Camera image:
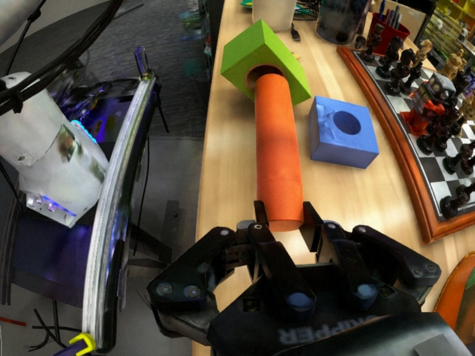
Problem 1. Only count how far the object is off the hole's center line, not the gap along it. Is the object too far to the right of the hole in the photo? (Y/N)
Y
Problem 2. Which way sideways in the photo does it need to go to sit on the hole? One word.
left
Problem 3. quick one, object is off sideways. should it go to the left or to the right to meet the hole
to the left
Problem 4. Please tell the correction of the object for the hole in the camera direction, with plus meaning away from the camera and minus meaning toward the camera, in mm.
-5.1 mm
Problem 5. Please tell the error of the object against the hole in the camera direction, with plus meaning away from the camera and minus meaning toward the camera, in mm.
+5.1 mm
